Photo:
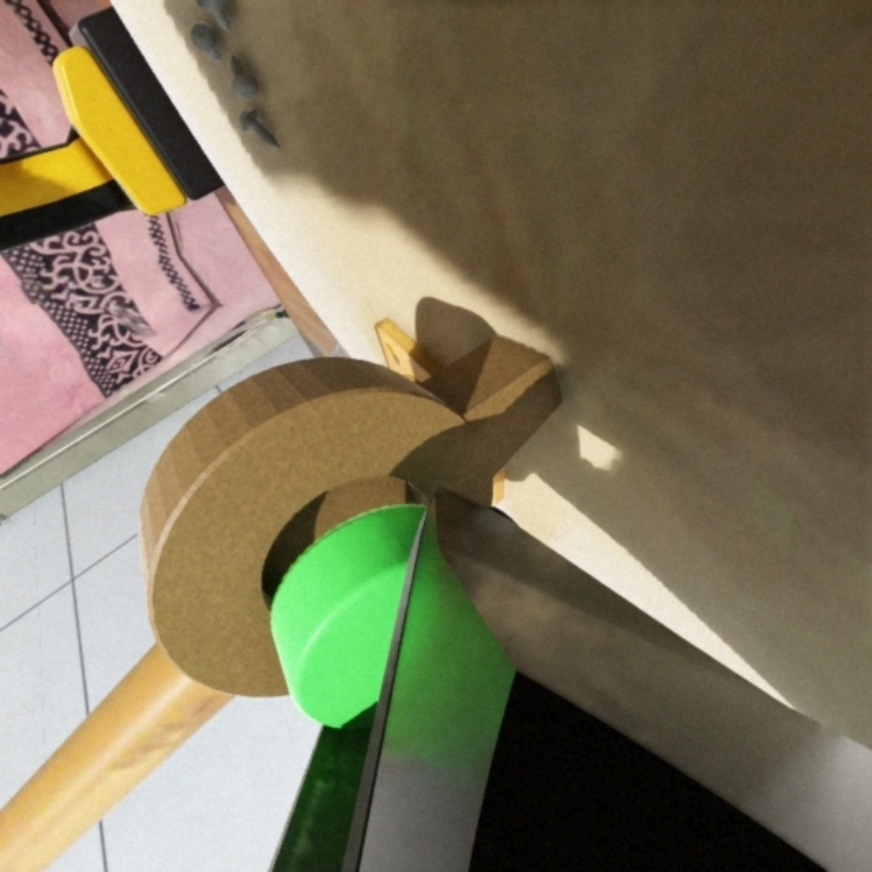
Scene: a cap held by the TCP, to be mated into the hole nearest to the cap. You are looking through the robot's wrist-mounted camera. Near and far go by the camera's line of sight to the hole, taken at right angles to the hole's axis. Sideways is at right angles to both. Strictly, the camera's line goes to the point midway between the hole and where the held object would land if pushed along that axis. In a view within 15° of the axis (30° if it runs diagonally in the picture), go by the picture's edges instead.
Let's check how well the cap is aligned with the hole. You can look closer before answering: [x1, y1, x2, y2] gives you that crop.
[130, 360, 580, 810]
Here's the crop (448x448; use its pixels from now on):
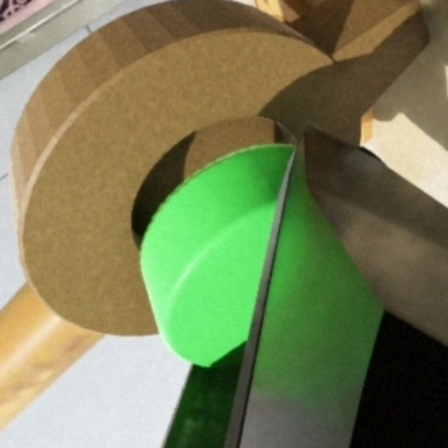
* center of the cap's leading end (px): (247, 229)
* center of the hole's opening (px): (225, 196)
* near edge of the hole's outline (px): (184, 137)
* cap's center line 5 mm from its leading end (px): (259, 253)
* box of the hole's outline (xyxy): [131, 115, 302, 271]
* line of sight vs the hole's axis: 47°
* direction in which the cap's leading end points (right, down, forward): [-0.47, -0.46, 0.76]
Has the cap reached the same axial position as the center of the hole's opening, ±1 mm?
no
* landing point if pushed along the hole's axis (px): (213, 180)
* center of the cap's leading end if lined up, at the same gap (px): (259, 246)
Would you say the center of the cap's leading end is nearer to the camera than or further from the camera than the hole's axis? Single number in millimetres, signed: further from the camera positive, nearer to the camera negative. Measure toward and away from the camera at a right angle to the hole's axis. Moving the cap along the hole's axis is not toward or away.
-5.2
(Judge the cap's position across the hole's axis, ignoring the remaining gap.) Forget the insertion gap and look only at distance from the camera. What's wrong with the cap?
Too close to the camera.
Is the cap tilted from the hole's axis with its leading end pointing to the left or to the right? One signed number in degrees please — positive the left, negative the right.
-5
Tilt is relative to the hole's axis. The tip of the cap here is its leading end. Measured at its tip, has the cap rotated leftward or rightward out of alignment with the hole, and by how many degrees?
Rightward, 5°
